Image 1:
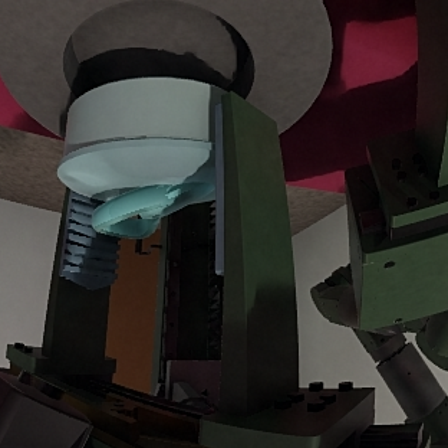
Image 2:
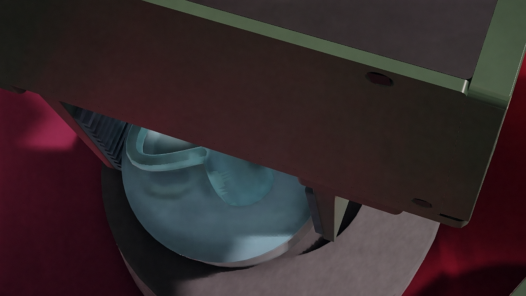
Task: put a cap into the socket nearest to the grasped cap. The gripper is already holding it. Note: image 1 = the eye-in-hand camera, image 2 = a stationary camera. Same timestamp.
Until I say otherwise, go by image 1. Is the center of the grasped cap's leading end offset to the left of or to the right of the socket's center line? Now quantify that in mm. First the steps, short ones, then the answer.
Leading end at (157, 121), socket at (157, 78)
Gap along the axis ≈ 7.9 mm
Pushed straight in, it lands at (158, 104)
Its miss has a component of 2.8 px to the right
Scale that way ≈ 2.8 px/mm
Offset = 2.8 / 2.8 = 1.0 mm
Answer: 1.0 mm right
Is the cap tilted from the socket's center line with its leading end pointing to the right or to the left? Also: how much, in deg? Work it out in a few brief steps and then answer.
Leading end at (157, 121)
30 mm back along its center line: (157, 204)
If it were straight, that would be at (151, 198)
The difference has a component of 6.6 px to the right
At about 3.11 px/mm, that's 6.6 / 3.11 = 2.1 mm
Its rear end leans asin(2.1 / 30) = 4° that way, so its leading end points to the left
Answer: 4 degrees left
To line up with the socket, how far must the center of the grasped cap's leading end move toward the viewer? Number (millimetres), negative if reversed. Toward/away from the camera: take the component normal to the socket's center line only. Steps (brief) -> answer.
Image 1: leading end at (157, 121), socket at (157, 78)
Image 2: leading end at (236, 173), socket at (274, 165)
Let g be the gap along the axis, d the offset away from image 1's camera, and s the offset to the right in image 1
s ≈ 1.0 mm
In image 1 it looks 15.4 mm out along the axis: 0.74 g + 0.68 d = 15.4
In image 2 it looks -12.5 mm across the axis (right is positive): -0.92 d + 0.4 s = -12.5
Solving: g = 7.9 mm, d = 14.0 mm
Answer: 14.0
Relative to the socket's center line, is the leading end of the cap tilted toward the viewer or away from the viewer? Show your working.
Leading end at (157, 121)
30 mm back along its center line: (157, 204)
If it were straight, that would be at (151, 198)
The difference has a component of 7.3 px away from the viewer
At about 1.24 px/mm, that's 7.3 / 1.24 = 5.9 mm
Its rear end leans asin(5.9 / 30) = 11° that way, so its leading end points toward the viewer
Answer: Toward
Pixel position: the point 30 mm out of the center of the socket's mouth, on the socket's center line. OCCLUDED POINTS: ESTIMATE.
(151, 154)
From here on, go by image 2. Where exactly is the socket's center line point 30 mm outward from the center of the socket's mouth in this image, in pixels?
(276, 130)
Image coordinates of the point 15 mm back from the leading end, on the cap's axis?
(228, 162)
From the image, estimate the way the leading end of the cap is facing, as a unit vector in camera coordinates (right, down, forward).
[0.15, 0.26, 0.95]
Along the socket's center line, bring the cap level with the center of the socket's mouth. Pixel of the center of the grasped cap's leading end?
(236, 181)
